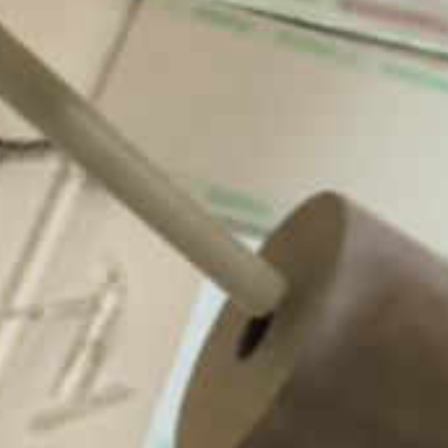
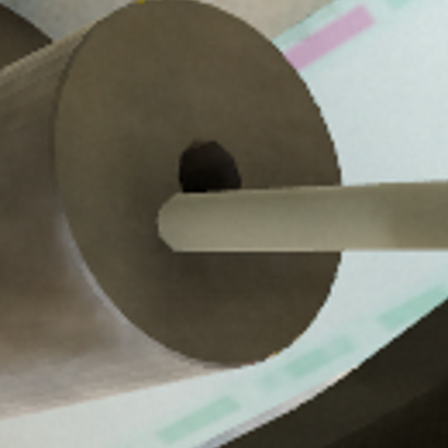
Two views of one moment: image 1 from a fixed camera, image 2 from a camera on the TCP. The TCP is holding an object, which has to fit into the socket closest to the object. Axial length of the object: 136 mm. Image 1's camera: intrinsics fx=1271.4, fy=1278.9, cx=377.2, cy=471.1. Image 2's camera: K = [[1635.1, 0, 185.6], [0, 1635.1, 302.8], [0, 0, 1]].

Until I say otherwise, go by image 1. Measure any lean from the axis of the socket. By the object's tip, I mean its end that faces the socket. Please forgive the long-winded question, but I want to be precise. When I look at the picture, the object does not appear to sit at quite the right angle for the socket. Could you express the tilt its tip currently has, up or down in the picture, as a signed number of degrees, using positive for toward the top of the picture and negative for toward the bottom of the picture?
-11.1°

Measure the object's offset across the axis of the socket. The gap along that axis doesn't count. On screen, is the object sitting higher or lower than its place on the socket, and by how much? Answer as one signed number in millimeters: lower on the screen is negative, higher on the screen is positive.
+3.8 mm

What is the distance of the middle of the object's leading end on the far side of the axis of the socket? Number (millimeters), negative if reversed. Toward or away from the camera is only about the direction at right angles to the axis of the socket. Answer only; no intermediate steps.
-7.2

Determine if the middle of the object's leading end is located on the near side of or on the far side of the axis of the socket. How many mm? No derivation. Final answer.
7.2 mm to the near side
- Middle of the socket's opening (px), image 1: [254, 331]
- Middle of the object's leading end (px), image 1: [271, 300]
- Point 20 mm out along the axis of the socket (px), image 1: [96, 242]
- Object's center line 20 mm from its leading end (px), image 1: [127, 172]
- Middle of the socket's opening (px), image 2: [210, 179]
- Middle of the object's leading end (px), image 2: [176, 223]
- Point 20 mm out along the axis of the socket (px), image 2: [358, 125]
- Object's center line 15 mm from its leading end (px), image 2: [289, 220]
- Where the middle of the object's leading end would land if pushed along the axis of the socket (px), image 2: [162, 227]
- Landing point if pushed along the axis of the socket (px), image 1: [288, 310]
